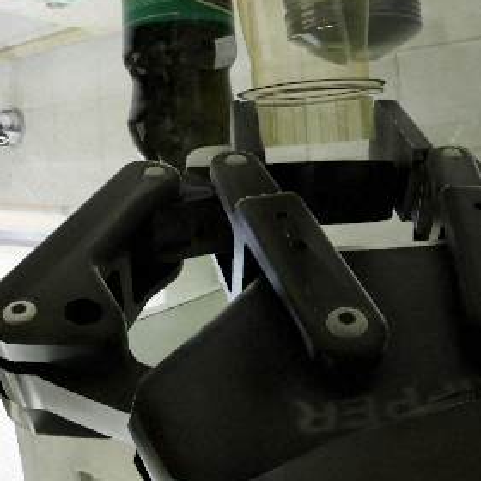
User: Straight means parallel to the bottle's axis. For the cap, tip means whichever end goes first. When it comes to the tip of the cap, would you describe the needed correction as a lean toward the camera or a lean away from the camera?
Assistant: Toward

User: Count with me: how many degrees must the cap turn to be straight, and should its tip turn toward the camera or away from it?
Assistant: 4 degrees, toward the camera.

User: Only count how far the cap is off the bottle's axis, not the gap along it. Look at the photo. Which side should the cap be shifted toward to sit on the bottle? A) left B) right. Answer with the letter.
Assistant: A

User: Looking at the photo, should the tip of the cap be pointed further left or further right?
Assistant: It should be pointed further left.
